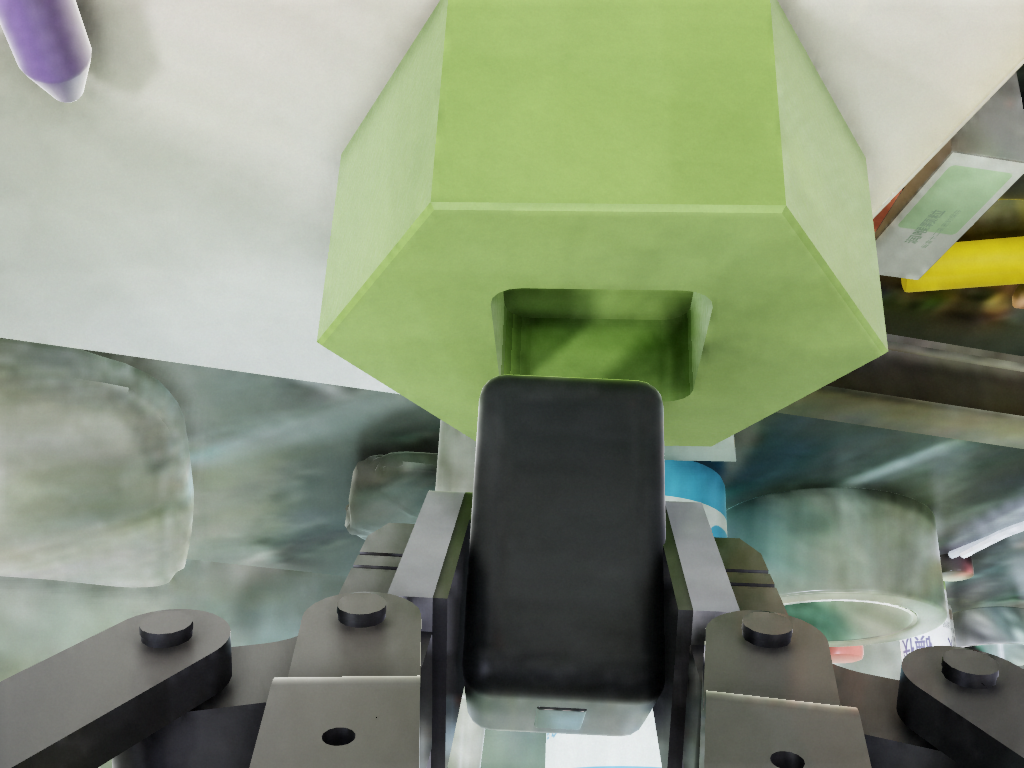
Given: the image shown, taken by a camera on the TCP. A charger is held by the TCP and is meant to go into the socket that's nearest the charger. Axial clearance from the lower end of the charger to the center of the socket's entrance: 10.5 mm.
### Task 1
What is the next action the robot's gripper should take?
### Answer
Turn the charger 3 deg anticlockwise, as seen from its tail end. Move the charger 4 mm to the right. Then slide it straight in.
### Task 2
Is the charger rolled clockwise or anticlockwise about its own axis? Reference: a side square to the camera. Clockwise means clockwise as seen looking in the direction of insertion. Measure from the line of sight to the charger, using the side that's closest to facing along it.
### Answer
Clockwise
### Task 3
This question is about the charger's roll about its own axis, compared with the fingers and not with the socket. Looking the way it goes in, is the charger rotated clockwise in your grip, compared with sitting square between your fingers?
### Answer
Yes
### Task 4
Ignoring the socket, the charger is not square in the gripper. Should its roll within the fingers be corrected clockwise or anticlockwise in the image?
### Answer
Anticlockwise
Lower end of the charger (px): (567,415)
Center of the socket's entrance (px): (598,350)
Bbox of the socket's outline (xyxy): [488, 287, 716, 402]
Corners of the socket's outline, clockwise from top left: (488,287), (716,290), (690,402), (501,398)
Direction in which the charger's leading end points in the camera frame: [0.05, -0.89, 0.46]
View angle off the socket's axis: 62 deg
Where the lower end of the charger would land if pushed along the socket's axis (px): (568,349)
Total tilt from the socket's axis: 1 deg
